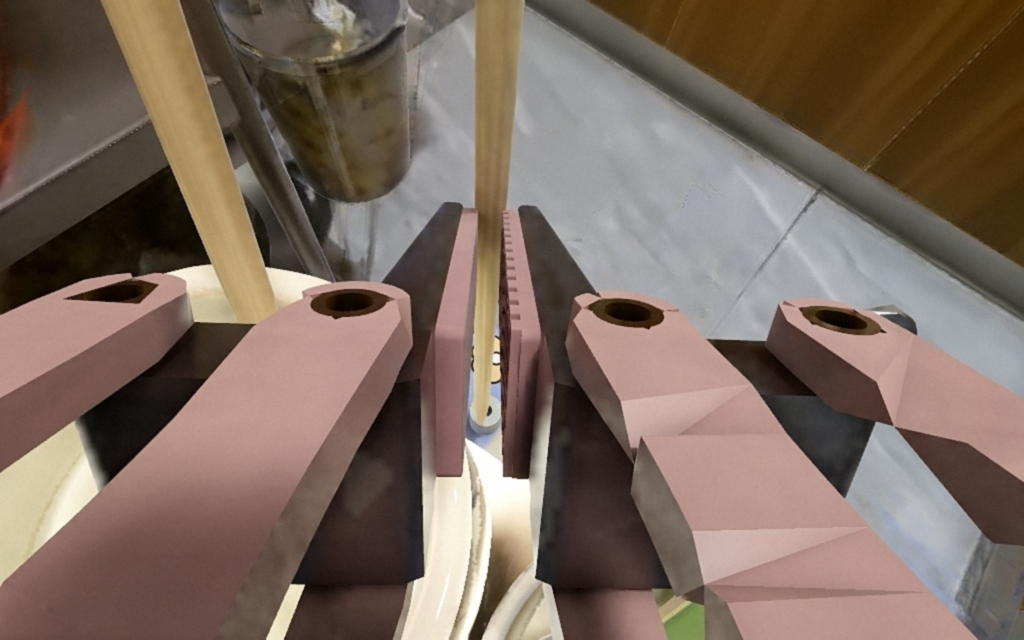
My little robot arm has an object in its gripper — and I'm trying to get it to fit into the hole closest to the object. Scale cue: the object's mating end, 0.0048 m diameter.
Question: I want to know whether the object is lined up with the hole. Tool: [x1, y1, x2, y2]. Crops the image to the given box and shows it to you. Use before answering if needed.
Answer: [430, 380, 530, 480]
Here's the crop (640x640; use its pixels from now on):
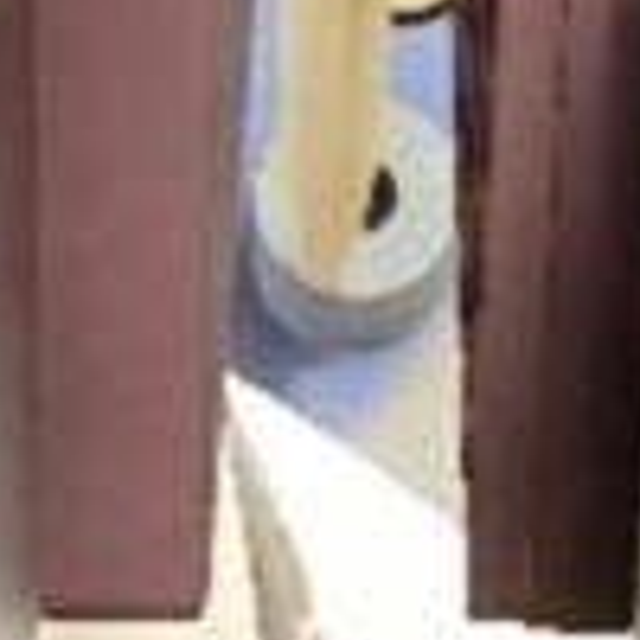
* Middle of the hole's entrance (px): (358, 194)
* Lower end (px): (324, 269)
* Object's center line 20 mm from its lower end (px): (328, 173)
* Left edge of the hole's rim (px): (318, 192)
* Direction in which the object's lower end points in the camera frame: [-0.07, 0.47, 0.88]
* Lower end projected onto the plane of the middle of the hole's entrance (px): (322, 293)

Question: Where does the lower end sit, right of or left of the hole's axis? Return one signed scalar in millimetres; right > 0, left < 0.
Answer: -2.0

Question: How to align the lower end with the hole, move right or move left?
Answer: Right

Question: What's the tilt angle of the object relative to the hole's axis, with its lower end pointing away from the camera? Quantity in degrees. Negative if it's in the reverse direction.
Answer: -2

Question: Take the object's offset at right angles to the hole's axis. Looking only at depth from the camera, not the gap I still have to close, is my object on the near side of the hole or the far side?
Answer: It's on the near side.

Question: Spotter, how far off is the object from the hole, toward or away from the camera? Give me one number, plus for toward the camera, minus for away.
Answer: +7.1 mm
